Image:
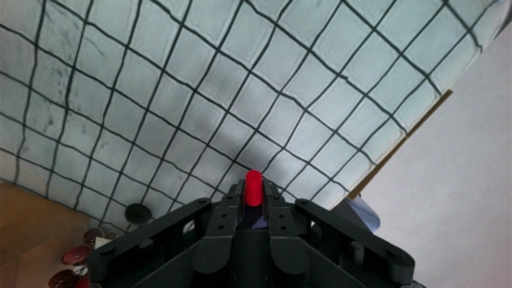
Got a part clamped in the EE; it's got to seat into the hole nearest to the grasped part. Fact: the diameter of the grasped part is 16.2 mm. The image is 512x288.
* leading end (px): (254, 199)
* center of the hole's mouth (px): (254, 202)
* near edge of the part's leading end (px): (254, 206)
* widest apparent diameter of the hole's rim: 18 px
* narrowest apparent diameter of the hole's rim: 12 px
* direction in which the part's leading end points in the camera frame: [0.00, 0.82, 0.57]
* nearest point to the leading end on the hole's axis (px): (254, 197)
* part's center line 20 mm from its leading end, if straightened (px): (253, 183)
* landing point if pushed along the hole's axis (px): (254, 203)
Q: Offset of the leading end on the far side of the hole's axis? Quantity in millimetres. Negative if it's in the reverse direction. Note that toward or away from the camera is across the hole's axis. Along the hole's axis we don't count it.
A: -2.8
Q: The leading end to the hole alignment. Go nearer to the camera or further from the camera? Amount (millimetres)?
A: 2.8 mm further
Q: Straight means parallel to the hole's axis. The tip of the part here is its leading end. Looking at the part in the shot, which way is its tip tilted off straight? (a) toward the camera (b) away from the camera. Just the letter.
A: b
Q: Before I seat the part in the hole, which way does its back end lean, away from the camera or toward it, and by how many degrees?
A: Toward the camera, by 16 degrees.
